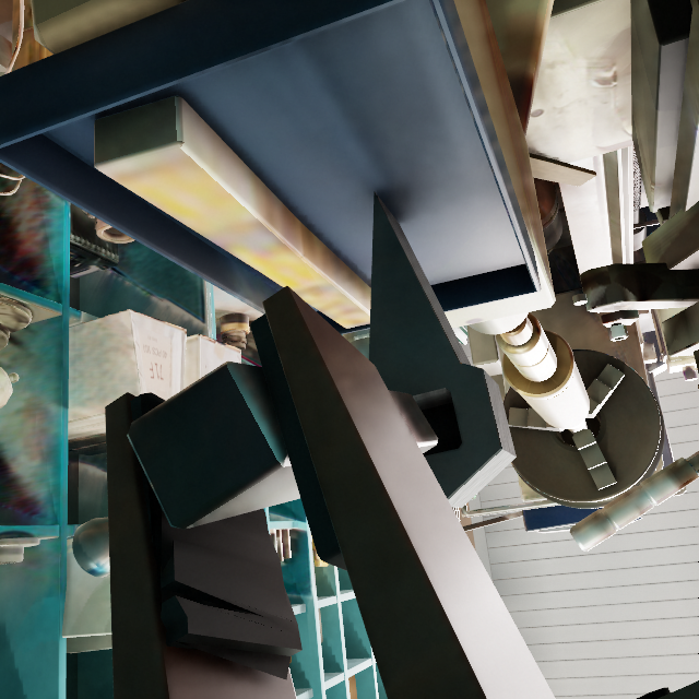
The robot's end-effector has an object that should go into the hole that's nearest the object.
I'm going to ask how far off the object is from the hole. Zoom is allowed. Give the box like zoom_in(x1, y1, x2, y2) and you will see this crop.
zoom_in(310, 330, 510, 530)
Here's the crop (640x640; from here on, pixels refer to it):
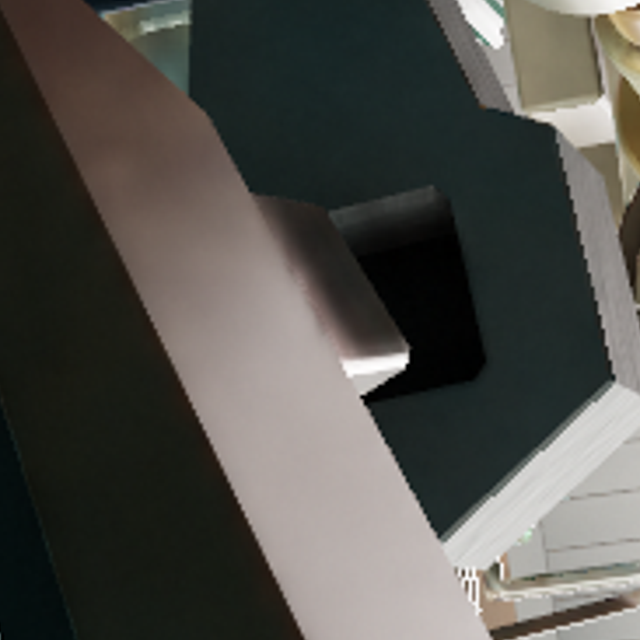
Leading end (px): (282, 332)
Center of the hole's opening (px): (361, 303)
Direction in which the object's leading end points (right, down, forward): [0.31, 0.10, 0.95]
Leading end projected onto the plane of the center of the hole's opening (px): (308, 342)
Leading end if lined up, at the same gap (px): (337, 291)
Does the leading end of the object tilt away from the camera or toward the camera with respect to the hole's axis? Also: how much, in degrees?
5.4° away
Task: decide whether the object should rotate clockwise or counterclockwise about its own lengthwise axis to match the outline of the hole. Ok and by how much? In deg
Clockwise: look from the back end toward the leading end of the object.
18.3° clockwise
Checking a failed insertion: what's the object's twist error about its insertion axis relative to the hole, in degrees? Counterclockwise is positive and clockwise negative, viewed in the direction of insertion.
18.3°
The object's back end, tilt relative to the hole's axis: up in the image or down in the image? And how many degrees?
5.2° down
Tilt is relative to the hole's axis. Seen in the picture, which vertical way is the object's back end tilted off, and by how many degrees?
Down, 5.2°
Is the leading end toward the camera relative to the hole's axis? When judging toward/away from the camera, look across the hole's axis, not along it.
No
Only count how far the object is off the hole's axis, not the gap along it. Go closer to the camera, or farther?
Closer.
